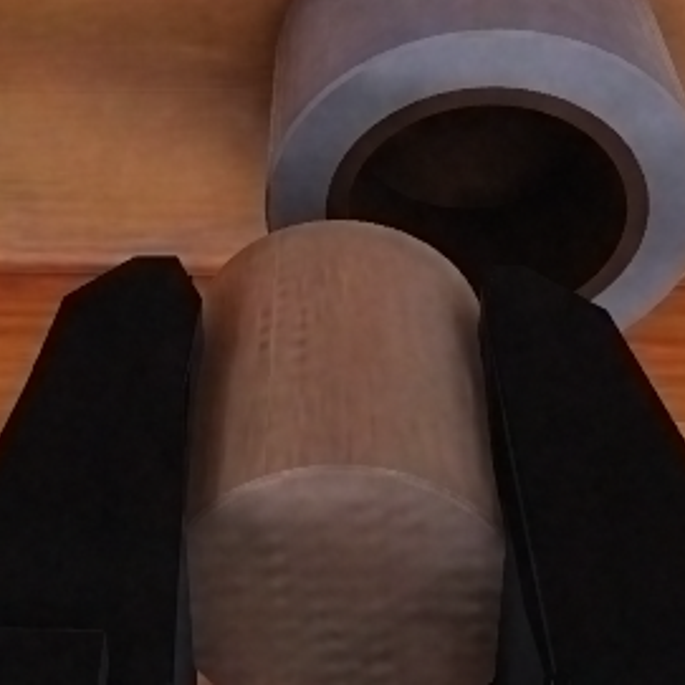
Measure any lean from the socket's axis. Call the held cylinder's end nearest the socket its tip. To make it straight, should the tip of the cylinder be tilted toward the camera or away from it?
The tip should be tilted 7° toward the camera.
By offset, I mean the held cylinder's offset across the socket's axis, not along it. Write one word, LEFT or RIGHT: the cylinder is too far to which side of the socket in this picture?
LEFT
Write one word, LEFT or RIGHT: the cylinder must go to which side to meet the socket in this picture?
RIGHT
